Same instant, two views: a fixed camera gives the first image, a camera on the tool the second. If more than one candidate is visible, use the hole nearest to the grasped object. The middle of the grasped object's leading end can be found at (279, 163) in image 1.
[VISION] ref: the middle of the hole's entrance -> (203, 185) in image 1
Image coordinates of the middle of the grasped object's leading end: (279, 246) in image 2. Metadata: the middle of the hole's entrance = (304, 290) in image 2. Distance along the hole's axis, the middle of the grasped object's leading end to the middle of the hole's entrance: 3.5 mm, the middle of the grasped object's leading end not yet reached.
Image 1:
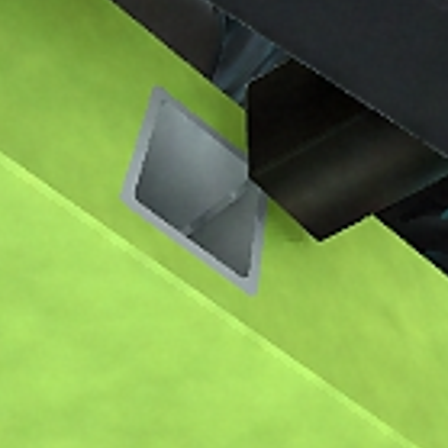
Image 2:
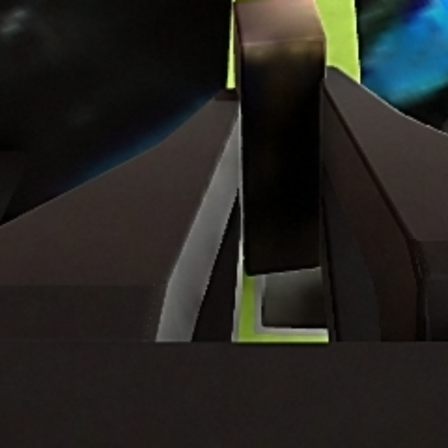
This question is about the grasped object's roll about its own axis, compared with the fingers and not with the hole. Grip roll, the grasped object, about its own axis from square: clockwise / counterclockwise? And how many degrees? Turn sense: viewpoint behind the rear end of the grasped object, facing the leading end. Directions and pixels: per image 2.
8° counterclockwise
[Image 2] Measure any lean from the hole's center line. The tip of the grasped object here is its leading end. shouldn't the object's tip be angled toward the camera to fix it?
no
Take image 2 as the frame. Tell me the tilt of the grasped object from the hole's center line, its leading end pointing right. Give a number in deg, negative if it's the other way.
2
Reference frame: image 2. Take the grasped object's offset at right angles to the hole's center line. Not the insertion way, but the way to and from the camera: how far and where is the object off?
4.3 mm too far from the camera
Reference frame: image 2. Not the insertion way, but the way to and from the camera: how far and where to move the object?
4.3 mm closer to the camera
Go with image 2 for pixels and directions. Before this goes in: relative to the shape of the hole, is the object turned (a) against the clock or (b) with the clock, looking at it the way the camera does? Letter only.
a
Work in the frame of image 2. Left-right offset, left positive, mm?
4.0 mm
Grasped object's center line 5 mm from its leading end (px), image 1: (330, 135)
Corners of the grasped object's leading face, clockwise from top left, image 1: (241, 83), (309, 150), (319, 247), (244, 179)
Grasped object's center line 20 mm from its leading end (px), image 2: (278, 139)
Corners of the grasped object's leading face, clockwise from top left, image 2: (237, 223), (310, 215), (323, 269), (245, 279)
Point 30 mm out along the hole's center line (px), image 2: (314, 158)
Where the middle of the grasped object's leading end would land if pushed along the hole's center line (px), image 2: (278, 260)
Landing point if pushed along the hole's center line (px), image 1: (249, 187)
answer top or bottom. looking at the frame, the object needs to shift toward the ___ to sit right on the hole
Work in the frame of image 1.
top
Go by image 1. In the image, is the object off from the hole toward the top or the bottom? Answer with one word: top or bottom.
bottom
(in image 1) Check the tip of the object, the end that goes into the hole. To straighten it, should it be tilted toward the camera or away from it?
Away from it
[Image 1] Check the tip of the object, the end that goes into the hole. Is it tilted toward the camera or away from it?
Toward the camera
